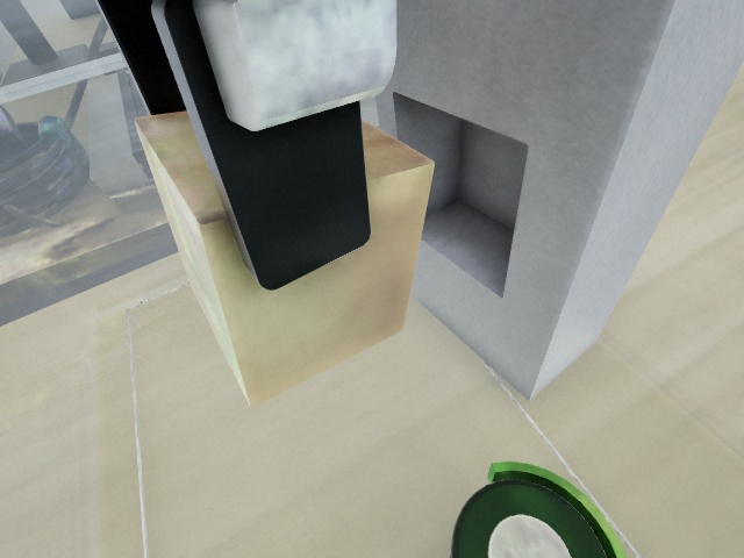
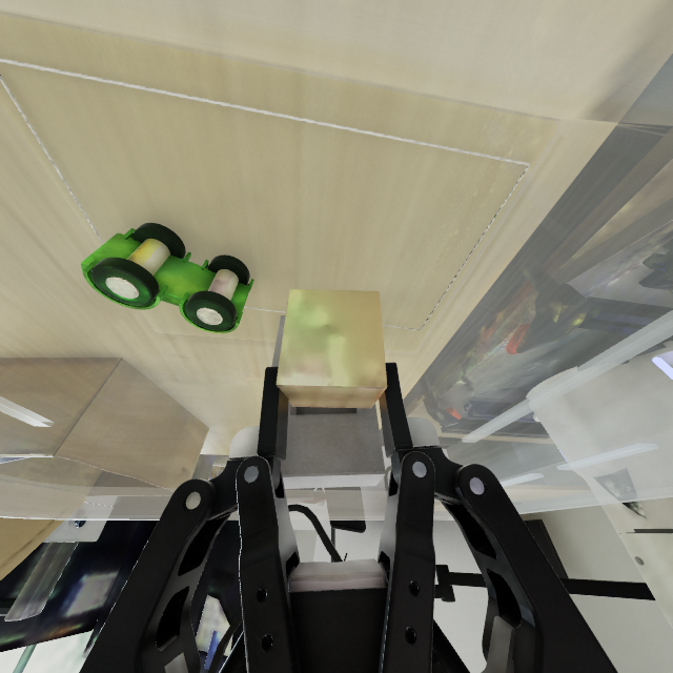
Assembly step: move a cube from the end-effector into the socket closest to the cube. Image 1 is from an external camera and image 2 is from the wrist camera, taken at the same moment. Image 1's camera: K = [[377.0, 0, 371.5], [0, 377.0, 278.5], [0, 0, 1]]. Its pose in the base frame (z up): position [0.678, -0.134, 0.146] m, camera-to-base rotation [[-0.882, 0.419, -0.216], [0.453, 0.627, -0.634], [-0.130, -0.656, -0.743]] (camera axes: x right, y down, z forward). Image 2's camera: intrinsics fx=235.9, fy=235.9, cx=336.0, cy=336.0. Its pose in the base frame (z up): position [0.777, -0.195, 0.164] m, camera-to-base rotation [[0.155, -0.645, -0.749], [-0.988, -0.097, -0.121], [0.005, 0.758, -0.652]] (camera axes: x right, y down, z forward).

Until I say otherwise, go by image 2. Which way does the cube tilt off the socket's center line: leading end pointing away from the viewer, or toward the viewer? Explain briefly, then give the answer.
Leading end at (333, 366)
30 mm back along its center line: (333, 347)
If it were straight, that would be at (333, 336)
The difference has a component of 9.7 px toward the viewer
At about 1.43 px/mm, that's 9.7 / 1.43 = 6.8 mm
Its rear end leans asin(6.8 / 30) = 13° that way, so its leading end points away from the viewer
Final answer: Away

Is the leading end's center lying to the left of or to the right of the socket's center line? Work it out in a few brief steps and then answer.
Leading end at (333, 366), socket at (325, 380)
Gap along the axis ≈ 27.5 mm
Pushed straight in, it lands at (333, 387)
Its miss has a component of 7.0 px to the right
Scale that way ≈ 1.35 px/mm
Offset = 7.0 / 1.35 = 5.2 mm
Final answer: Right

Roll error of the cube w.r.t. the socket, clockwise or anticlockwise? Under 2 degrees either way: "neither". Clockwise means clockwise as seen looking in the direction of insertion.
Clockwise

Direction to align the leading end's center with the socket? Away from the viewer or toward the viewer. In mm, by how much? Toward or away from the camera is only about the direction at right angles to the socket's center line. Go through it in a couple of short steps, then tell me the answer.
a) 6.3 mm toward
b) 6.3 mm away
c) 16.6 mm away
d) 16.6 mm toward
Image 2: leading end at (333, 366), socket at (325, 380)
Image 1: leading end at (363, 215), socket at (449, 198)
Let g be the gap along the axis, d the offset away from image 2's camera, and s the offset to the right in image 2
s ≈ 5.2 mm
In image 2 it looks 8.2 mm out along the axis: 0.5 g + 0.86 d - 0.02 s = 8.2
In image 1 it looks 22.4 mm out along the axis: 0.83 g + 0.39 d + 0.39 s = 22.4
Solving: g = 27.5 mm, d = -6.3 mm
Final answer: b
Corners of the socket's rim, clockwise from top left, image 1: (392, 91), (528, 144), (502, 298), (406, 228)
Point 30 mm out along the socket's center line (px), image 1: (370, 245)
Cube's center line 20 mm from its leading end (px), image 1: (299, 235)
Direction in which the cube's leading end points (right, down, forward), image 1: [0.82, -0.34, 0.46]
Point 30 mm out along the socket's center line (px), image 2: (324, 356)
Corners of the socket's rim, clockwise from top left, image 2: (296, 352), (355, 351), (361, 413), (289, 415)
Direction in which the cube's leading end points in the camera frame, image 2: [-0.01, 0.46, 0.89]
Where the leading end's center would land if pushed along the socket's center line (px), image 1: (437, 174)

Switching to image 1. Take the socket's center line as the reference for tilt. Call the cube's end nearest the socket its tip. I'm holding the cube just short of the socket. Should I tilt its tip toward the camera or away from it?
Toward the camera.

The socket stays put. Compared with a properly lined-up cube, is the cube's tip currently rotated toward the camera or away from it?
The tip is rotated 9° away from the camera.
